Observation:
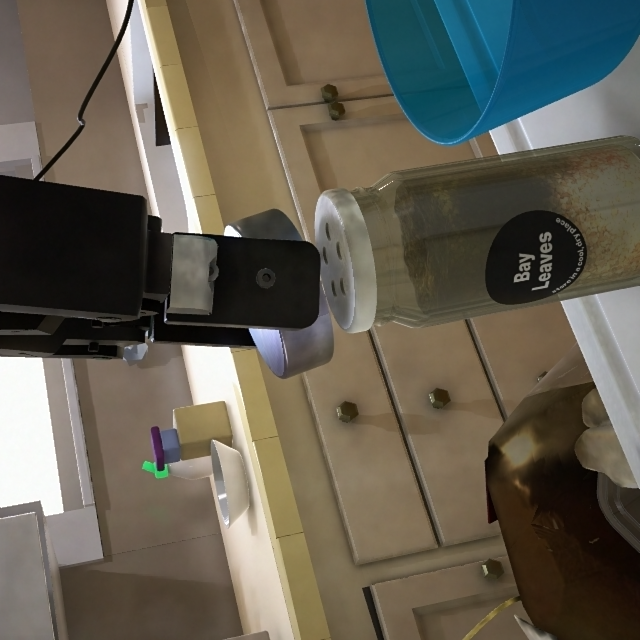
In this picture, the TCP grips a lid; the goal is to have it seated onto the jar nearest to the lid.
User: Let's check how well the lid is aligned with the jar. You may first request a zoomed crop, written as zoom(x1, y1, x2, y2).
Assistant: zoom(140, 110, 440, 410)
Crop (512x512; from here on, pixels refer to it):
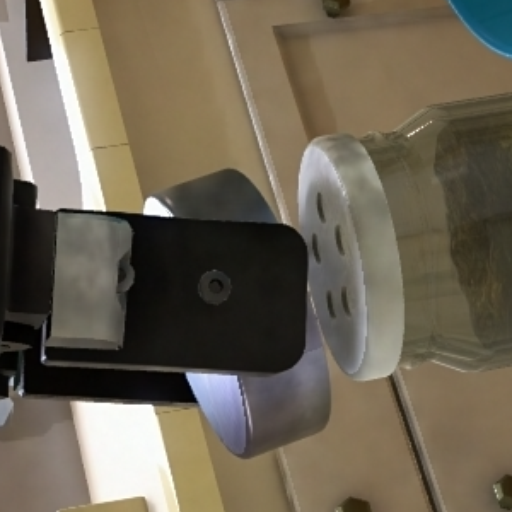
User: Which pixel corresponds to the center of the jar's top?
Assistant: [330, 260]
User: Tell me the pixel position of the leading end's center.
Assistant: [275, 299]
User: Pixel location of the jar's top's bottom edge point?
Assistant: [352, 383]
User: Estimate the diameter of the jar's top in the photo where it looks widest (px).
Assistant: 248
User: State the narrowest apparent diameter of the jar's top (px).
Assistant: 60
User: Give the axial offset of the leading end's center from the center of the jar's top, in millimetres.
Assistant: 7.8
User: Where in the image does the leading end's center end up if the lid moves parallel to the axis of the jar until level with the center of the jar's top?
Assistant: [321, 291]
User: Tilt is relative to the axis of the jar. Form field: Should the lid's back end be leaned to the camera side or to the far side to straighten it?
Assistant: The back end should be leaned 2° to the far side.
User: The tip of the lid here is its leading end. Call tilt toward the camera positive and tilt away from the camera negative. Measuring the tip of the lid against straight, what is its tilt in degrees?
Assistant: -2°
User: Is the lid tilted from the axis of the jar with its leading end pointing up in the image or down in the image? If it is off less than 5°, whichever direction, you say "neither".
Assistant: Up
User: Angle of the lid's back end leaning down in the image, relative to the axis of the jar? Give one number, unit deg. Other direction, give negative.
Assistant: +9
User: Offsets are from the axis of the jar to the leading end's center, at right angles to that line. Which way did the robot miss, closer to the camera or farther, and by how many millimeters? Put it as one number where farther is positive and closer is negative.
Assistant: +9.5 mm
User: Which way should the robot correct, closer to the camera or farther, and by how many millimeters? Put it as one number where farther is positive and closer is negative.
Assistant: -9.5 mm
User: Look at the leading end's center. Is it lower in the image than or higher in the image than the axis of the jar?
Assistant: Lower
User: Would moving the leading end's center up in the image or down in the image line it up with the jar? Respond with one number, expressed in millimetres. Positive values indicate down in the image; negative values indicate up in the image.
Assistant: -4.5
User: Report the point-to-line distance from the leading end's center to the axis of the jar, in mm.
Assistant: 10.5
